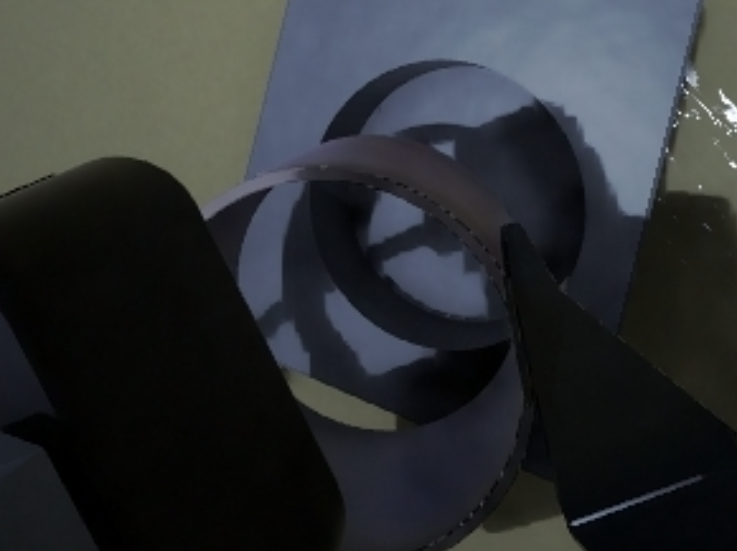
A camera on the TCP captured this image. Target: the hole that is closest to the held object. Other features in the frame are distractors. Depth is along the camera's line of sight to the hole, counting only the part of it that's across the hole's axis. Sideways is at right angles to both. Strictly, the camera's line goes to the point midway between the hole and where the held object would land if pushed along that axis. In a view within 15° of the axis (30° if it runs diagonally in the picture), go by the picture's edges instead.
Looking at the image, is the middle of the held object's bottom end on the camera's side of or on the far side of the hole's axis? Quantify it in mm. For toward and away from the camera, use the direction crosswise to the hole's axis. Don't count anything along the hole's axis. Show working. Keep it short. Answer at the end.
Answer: Leading end at (375, 287), hole at (438, 202)
Gap along the axis ≈ 18.2 mm
Pushed straight in, it lands at (398, 273)
Its miss has a component of 67.7 px away from the camera
Scale that way ≈ 3.25 px/mm
Offset = 67.7 / 3.25 = 20.8 mm
=> Far side, 20.8 mm
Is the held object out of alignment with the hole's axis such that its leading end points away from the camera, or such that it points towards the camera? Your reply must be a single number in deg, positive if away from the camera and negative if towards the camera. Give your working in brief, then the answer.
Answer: Leading end at (375, 287)
30 mm back along its center line: (347, 335)
If it were straight, that would be at (325, 319)
The difference has a component of 12.2 px towards the camera
At about 4.02 px/mm, that's 12.2 / 4.02 = 3.0 mm
Its tail end leans asin(3.0 / 30) = 6° that way, so its leading end points away from the camera
=> 6
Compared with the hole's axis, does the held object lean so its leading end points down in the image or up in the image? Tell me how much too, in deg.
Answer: Up, 10°
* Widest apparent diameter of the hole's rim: 292 px
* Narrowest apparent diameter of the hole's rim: 273 px
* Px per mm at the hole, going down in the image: 3.5
